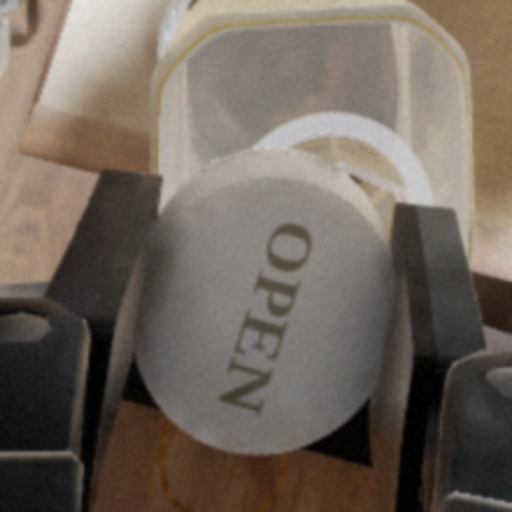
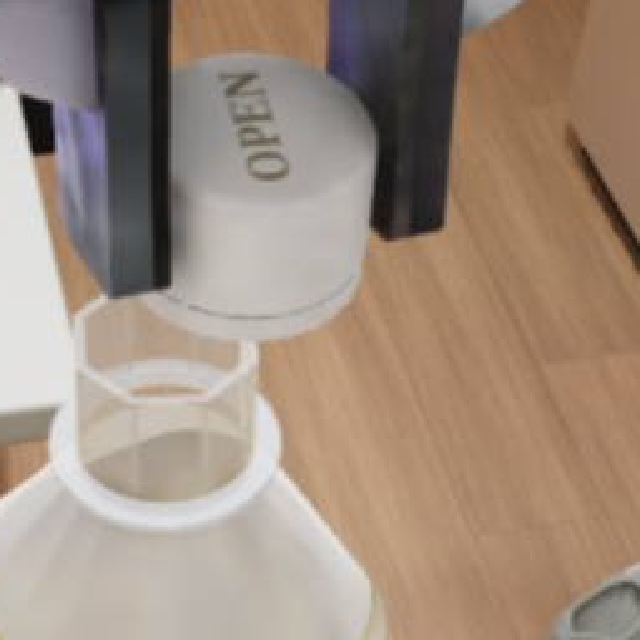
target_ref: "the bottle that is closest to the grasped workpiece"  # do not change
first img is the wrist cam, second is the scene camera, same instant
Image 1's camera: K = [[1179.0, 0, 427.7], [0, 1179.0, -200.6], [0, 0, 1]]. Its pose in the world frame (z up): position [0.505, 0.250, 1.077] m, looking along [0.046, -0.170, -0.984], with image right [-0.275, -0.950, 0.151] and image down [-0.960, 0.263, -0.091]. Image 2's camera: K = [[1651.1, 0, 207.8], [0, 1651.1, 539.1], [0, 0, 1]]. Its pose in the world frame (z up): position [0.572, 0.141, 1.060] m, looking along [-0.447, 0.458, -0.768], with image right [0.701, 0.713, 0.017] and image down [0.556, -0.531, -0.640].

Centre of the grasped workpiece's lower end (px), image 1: [266, 272]
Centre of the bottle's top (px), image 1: [338, 256]
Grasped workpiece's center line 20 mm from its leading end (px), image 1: [266, 315]
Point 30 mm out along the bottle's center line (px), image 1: [358, 333]
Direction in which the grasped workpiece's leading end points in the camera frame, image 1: [-0.13, 0.15, 0.98]
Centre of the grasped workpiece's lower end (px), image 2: [240, 255]
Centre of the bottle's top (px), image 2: [165, 337]
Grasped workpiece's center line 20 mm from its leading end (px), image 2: [254, 130]
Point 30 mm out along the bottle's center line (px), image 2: [164, 151]
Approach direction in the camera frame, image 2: [-0.02, 0.64, 0.77]
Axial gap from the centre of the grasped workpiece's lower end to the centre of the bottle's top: 11 mm
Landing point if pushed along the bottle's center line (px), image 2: [238, 322]
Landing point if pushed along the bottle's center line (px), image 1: [265, 246]
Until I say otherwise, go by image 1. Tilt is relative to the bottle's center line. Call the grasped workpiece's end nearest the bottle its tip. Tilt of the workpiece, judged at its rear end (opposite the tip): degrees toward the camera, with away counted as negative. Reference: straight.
3.6°
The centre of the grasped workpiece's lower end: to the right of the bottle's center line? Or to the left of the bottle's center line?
Left
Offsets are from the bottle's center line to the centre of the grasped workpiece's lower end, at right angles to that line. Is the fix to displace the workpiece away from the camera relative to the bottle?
Yes
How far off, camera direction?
3 mm too close to the camera.
